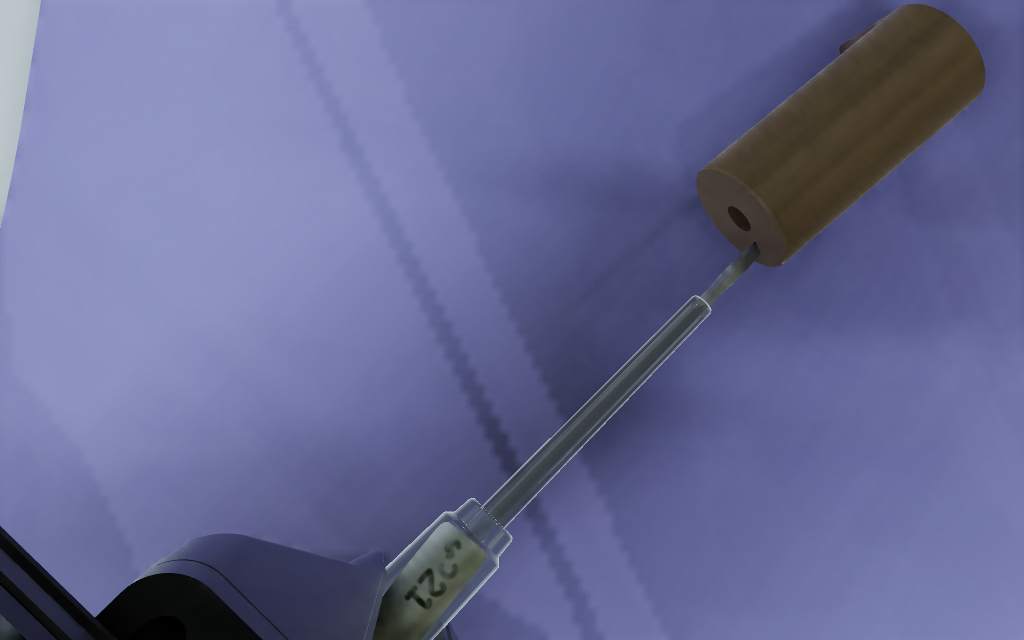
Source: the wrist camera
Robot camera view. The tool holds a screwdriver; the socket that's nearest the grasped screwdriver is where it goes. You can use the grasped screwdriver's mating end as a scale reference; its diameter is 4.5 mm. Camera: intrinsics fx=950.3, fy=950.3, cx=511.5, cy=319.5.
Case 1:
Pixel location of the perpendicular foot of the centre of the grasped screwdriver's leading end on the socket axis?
(728, 227)

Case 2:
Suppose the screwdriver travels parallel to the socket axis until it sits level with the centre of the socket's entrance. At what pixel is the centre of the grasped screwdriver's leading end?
(768, 238)

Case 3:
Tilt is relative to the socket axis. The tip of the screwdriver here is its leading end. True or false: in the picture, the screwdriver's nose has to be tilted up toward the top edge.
False

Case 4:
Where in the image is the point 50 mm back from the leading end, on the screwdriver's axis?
(560, 448)

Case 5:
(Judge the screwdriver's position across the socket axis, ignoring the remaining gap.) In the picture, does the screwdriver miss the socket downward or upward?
It misses downward in the picture.

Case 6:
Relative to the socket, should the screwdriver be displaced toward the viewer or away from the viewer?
Away from the viewer

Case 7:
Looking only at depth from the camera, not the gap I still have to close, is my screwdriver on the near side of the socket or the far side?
It's on the near side.

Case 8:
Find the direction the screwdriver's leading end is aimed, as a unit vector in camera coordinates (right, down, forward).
[0.71, -0.69, 0.16]

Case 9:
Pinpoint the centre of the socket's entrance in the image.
(739, 218)

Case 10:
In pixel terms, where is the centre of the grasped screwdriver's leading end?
(757, 247)

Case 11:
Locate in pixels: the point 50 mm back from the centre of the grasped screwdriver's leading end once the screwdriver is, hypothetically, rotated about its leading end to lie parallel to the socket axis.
(542, 429)

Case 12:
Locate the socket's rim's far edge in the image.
(734, 222)

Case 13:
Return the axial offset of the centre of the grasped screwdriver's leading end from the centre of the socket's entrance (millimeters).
2.7 mm
